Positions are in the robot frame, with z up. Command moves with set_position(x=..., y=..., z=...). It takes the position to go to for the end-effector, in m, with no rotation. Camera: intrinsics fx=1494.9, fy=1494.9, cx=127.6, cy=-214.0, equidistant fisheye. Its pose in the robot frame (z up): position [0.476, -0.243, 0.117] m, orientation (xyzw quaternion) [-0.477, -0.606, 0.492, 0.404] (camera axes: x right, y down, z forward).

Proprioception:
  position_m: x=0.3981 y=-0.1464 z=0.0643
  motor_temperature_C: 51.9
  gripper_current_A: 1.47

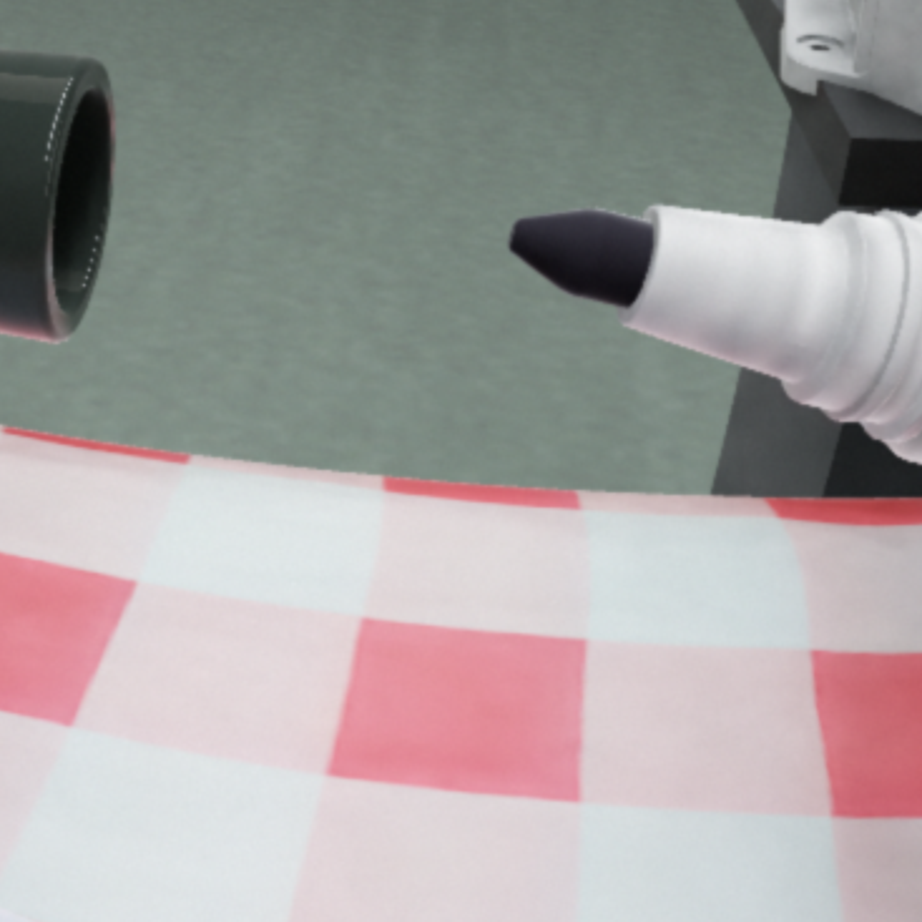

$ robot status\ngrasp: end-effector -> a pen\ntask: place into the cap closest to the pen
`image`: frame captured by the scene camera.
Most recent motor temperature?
51.9 C
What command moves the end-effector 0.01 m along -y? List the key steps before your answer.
Now at x=0.3981 y=-0.1464 z=0.0643
Move by x=0.0000 y=-0.0100 z=0.0000
x: 0.3981 + 0.0000 = 0.3981
y: -0.1464 - 0.0100 = -0.1564
z: 0.0643 + 0.0000 = 0.0643
Answer: set_position(x=0.3981, y=-0.1564, z=0.0643)
